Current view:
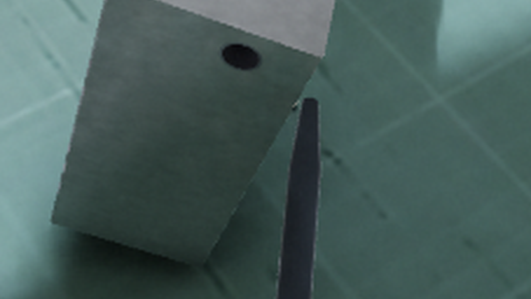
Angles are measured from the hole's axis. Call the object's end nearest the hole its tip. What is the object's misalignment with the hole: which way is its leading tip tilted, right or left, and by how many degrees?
Left, 5 degrees
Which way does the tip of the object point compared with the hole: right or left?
Left
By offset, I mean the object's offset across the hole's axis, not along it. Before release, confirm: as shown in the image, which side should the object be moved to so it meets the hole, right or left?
Left
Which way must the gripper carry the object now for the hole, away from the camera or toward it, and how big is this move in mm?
Away from the camera, 4 mm.
